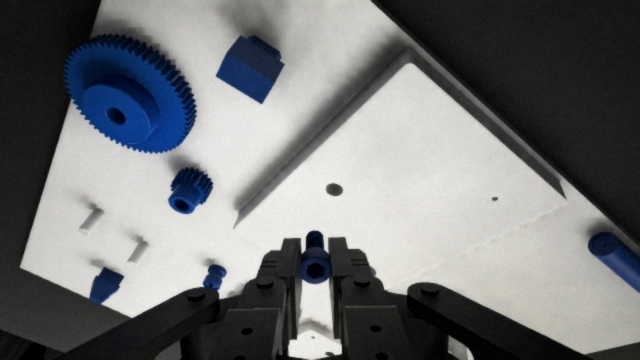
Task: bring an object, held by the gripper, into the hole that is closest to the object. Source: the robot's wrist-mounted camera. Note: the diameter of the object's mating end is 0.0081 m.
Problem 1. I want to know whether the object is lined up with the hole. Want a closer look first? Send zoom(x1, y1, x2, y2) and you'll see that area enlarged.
zoom(250, 110, 440, 300)
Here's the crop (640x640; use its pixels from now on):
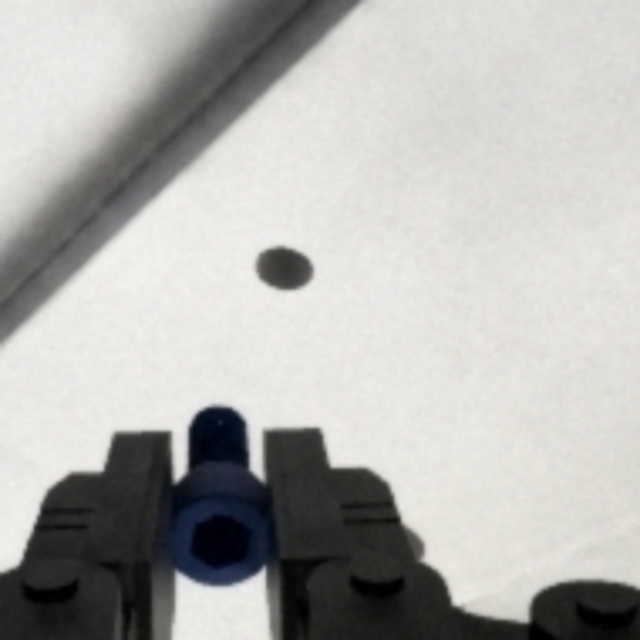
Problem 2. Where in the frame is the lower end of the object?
(217, 431)
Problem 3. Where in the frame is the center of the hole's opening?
(283, 269)
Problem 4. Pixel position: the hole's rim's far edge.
(278, 289)
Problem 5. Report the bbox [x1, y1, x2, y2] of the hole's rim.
[254, 247, 312, 290]
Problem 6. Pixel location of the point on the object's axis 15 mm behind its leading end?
(218, 485)
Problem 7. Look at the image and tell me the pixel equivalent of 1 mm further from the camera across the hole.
4.6
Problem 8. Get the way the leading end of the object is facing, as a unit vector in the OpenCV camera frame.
[-0.02, -0.32, 0.95]
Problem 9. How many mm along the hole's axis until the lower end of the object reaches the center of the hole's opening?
32.8 mm
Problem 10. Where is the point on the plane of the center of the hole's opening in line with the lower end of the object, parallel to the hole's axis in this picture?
(255, 265)
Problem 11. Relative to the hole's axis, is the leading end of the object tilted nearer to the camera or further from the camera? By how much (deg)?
26° further
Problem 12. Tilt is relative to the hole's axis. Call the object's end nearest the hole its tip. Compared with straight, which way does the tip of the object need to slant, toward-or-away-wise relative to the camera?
Toward the camera
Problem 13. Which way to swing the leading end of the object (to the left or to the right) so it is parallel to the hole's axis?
Right
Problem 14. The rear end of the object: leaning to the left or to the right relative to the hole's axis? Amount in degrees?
7° right
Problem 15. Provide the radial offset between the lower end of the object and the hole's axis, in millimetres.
4.3
